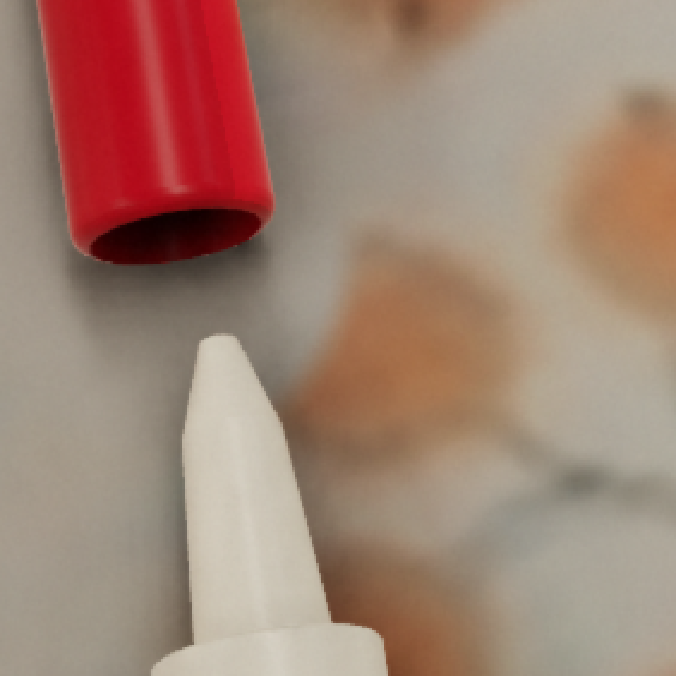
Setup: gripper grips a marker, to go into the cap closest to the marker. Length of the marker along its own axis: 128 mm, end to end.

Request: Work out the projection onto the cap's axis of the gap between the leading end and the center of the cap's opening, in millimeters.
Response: 7.7 mm
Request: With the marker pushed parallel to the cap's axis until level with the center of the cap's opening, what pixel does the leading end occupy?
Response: (202, 247)
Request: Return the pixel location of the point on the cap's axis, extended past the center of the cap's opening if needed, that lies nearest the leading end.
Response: (191, 332)
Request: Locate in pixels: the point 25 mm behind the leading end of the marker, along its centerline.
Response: (264, 641)
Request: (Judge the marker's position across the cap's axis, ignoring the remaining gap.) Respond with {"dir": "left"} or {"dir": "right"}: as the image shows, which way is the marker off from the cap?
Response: {"dir": "right"}
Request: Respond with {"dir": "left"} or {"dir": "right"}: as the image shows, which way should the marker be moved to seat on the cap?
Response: {"dir": "left"}
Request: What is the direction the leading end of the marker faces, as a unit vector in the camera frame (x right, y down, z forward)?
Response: [-0.14, -0.95, 0.26]
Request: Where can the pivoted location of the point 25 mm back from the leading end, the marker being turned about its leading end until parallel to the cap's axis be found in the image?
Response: (269, 647)
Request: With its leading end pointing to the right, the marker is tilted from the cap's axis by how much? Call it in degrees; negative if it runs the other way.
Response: 0.8
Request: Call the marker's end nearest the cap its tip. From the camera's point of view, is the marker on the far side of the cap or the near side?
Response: The far side
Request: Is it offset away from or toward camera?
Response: Away
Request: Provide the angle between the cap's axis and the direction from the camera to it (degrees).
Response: 73.9°
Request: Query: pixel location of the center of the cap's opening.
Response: (175, 236)
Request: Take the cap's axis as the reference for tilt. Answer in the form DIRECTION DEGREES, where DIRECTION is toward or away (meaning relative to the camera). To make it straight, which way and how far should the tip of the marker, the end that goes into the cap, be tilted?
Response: toward 8.4
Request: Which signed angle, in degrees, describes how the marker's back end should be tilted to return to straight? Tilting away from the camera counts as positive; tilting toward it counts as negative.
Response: +8.4°
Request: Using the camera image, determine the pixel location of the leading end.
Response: (217, 340)
